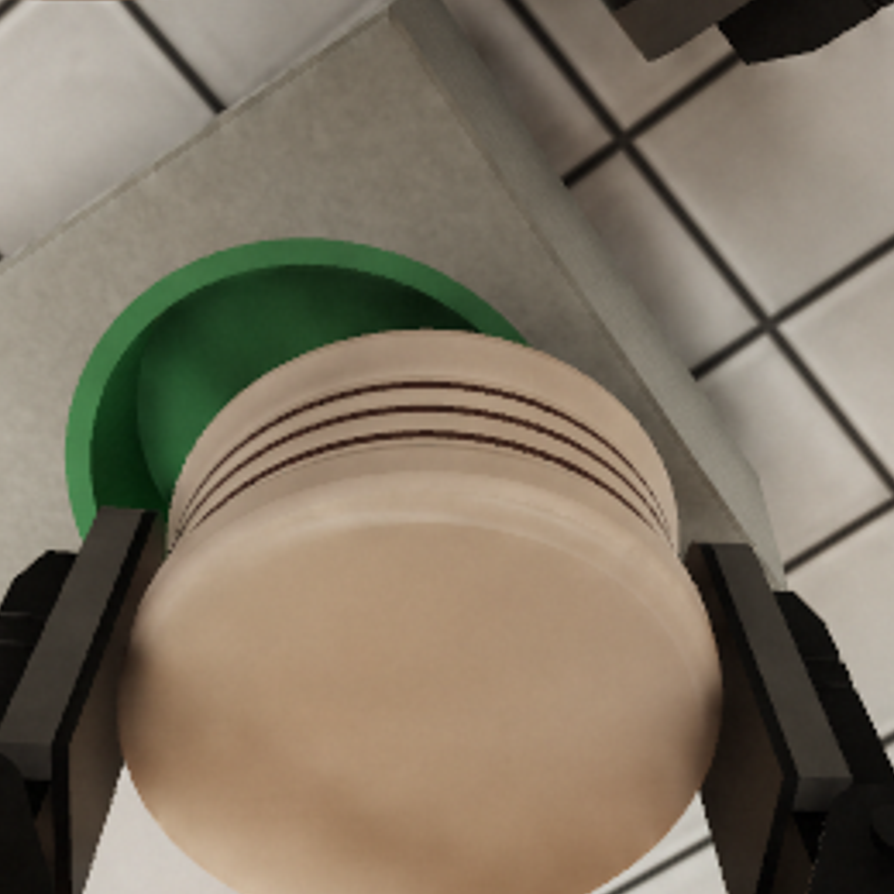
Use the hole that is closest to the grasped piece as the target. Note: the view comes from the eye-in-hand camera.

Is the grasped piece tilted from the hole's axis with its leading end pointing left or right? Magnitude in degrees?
9 deg left
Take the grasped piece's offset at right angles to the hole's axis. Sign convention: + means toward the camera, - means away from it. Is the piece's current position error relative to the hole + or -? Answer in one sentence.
The error is +.
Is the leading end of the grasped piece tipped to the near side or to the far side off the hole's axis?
Near side
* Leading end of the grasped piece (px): (425, 545)
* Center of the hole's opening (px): (321, 488)
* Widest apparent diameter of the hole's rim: 475 px
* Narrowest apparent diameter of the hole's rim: 416 px
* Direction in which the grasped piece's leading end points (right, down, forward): [-0.04, -0.39, 0.92]
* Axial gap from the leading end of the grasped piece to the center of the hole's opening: 13 mm
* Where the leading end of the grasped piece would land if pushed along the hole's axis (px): (437, 492)
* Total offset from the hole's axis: 16 mm
